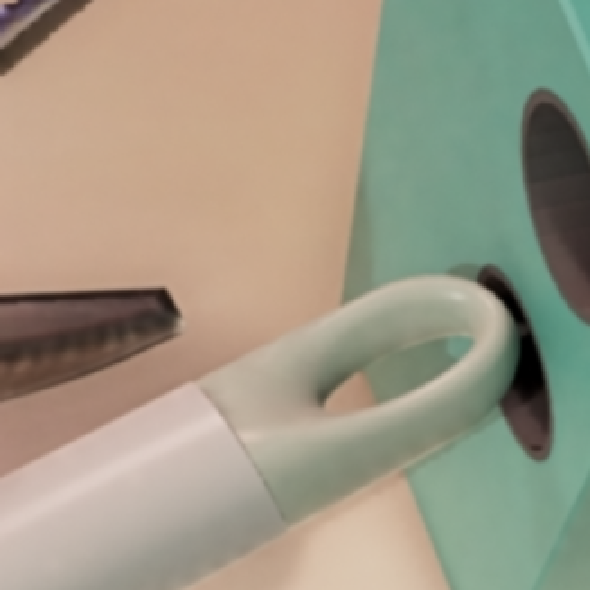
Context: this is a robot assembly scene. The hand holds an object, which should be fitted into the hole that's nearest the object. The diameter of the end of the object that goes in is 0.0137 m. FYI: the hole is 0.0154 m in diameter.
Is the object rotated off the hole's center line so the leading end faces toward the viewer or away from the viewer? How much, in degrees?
1° toward

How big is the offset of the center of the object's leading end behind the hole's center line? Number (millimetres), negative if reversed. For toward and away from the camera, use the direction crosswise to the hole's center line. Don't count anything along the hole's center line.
-5.0

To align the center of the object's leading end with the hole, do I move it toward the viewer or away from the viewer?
away

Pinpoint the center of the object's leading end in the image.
[508, 314]

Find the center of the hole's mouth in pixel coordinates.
[513, 364]

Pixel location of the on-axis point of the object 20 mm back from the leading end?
[292, 429]

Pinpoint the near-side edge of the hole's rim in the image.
[540, 359]

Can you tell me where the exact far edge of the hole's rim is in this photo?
[489, 369]

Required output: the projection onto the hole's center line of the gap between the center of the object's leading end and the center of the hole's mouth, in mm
0.8

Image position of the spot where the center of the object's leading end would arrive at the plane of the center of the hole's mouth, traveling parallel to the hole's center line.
[517, 312]

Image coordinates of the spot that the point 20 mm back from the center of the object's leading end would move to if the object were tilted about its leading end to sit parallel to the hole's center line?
[266, 369]
